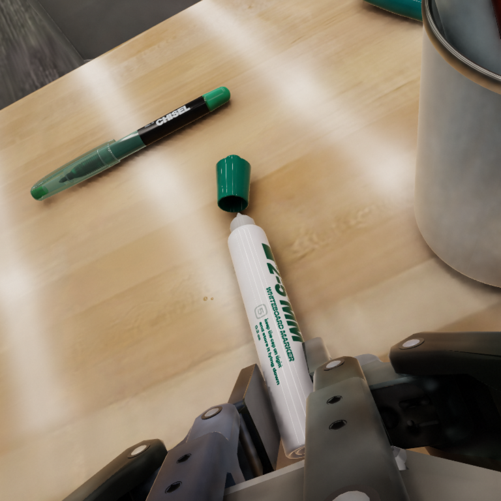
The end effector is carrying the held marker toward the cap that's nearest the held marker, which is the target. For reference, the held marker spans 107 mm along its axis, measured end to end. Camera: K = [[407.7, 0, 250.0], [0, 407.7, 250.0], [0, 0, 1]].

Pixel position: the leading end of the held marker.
[238, 213]
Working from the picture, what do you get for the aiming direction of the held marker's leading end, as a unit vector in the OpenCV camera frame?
[-0.24, -0.75, 0.62]
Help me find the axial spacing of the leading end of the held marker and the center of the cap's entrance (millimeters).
5
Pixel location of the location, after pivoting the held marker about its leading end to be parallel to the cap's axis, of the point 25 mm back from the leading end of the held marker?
[238, 260]
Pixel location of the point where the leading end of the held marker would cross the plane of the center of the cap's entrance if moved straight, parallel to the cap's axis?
[238, 204]
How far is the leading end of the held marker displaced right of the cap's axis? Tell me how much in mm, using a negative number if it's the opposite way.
+3
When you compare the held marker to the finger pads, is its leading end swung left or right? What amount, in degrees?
1° right
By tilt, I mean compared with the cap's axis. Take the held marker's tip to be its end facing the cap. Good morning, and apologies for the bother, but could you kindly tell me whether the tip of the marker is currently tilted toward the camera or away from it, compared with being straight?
Away
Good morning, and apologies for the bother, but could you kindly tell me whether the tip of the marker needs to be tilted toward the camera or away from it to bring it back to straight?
Toward
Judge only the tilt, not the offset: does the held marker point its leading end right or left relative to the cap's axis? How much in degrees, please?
13° left
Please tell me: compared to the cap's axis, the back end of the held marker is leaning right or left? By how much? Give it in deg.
13° right
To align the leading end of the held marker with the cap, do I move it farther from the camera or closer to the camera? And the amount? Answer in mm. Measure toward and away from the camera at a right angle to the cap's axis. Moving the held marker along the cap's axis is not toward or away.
0 mm
